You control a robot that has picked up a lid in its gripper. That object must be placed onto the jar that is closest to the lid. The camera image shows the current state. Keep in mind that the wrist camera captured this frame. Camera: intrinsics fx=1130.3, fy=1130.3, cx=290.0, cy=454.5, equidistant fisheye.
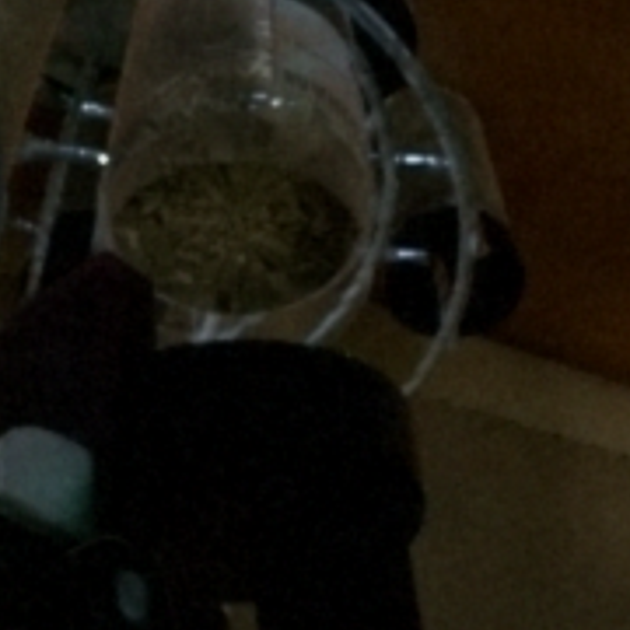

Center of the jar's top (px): (236, 224)
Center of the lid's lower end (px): (234, 444)
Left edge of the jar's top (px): (114, 223)
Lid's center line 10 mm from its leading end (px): (237, 516)
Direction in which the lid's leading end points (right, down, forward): [-0.07, -0.87, 0.49]
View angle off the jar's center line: 37 degrees
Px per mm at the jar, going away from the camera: 5.2
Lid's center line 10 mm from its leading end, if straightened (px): (233, 507)
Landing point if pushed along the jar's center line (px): (237, 224)
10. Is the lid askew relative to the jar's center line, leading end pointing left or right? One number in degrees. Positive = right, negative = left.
-3
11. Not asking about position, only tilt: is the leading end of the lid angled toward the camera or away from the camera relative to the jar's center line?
Toward
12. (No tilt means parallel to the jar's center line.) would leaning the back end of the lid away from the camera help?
no
